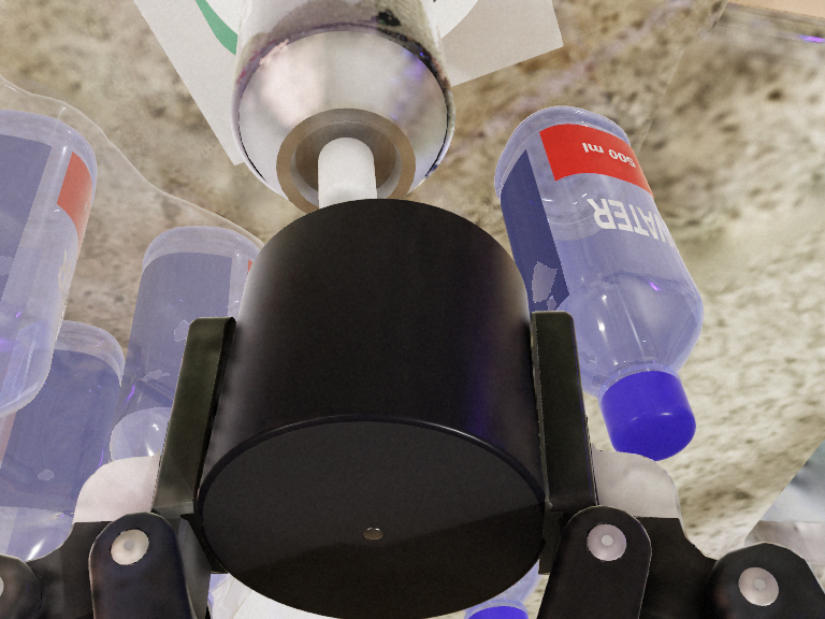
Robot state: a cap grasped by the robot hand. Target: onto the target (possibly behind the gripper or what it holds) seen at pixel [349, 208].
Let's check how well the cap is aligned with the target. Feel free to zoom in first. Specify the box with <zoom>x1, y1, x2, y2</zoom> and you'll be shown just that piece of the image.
<zoom>150, 120, 610, 580</zoom>
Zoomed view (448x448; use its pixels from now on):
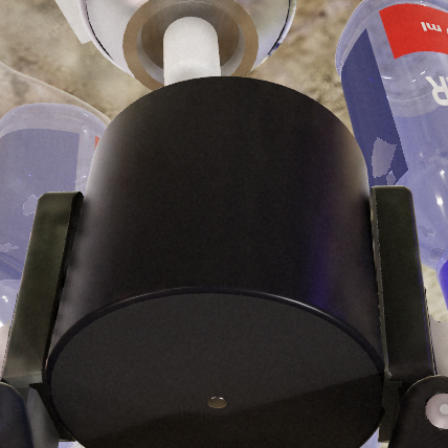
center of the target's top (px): (193, 86)
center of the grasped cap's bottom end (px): (229, 187)
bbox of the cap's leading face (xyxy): [92, 74, 367, 279]
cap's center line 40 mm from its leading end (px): (218, 363)
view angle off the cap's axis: 43°
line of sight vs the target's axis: 38°
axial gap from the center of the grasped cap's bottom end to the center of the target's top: 30.9 mm
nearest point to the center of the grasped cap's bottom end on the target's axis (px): (199, 188)
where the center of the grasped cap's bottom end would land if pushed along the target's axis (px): (219, 85)
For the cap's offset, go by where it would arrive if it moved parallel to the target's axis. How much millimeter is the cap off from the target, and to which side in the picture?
5.5 mm to the right
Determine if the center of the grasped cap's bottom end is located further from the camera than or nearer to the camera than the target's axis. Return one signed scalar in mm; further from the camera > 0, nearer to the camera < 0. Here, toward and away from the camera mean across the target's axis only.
0.5
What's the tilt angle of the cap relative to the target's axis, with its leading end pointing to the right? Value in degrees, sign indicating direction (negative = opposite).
6
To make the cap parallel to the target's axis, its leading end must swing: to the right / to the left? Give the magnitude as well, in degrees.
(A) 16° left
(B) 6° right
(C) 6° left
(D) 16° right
C
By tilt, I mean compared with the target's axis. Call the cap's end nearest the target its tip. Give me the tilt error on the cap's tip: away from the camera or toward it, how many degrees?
Away from the camera, 2°
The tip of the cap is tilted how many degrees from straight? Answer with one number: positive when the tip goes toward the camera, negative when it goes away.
-2°
